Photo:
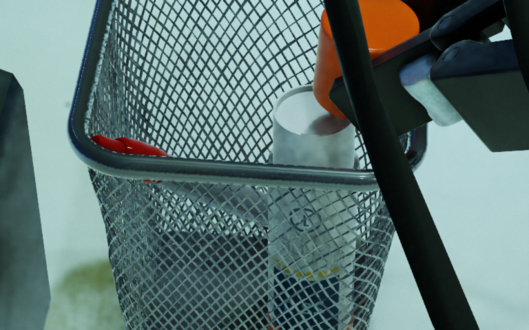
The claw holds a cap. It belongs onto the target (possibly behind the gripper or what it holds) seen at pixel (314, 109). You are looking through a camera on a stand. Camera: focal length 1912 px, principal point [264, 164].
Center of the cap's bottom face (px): [361, 90]
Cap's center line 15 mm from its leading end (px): [366, 49]
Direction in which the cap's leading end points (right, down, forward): [-0.07, 0.73, 0.68]
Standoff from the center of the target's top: 13.2 mm
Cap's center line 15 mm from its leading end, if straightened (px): [363, 48]
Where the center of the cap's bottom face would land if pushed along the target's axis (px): [359, 127]
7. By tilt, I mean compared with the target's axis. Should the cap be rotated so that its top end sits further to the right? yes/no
no
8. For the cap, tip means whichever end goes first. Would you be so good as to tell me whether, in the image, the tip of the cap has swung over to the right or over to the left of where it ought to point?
It has swung 4° over to the left.
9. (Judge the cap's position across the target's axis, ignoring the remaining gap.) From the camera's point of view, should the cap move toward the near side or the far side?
Toward the far side.
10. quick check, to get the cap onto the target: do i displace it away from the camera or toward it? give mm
away from the camera, 6.9 mm
